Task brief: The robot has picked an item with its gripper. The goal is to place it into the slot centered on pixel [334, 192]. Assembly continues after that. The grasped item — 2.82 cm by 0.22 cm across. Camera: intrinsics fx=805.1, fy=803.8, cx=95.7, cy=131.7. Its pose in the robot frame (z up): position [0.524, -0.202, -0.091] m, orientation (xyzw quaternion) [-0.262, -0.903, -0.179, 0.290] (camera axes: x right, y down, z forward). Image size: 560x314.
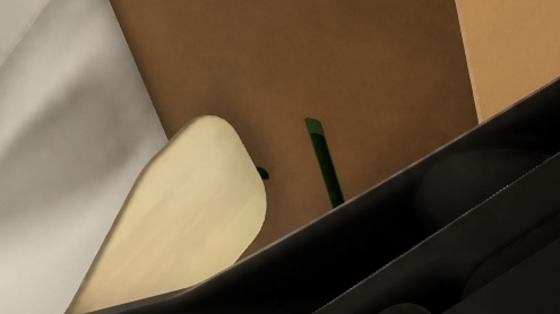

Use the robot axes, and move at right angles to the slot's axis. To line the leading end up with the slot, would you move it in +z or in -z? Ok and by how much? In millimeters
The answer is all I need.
+z, 14.1 mm
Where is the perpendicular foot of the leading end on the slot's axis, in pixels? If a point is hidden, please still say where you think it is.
(316, 211)
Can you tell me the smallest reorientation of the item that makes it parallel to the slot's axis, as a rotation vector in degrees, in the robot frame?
[0, 6, 1]
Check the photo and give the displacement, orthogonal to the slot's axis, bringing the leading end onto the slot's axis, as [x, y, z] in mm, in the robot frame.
[0.0, 10.6, 14.1]
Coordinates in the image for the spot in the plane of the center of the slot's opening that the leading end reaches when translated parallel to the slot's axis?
(264, 137)
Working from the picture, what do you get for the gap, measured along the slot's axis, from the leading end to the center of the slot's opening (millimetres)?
6.1 mm
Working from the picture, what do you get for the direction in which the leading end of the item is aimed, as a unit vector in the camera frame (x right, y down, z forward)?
[0.64, -0.58, 0.51]
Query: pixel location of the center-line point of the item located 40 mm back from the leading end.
(123, 290)
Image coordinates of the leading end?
(246, 154)
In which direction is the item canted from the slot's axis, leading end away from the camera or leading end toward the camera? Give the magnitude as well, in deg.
away, 4 degrees
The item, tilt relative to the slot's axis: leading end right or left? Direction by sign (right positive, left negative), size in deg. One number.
-3
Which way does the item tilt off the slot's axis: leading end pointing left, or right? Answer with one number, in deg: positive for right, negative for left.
-3
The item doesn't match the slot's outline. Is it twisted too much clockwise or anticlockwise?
anticlockwise
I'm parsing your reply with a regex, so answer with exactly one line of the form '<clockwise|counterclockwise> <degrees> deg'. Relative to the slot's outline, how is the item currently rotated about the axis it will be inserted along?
counterclockwise 11 deg
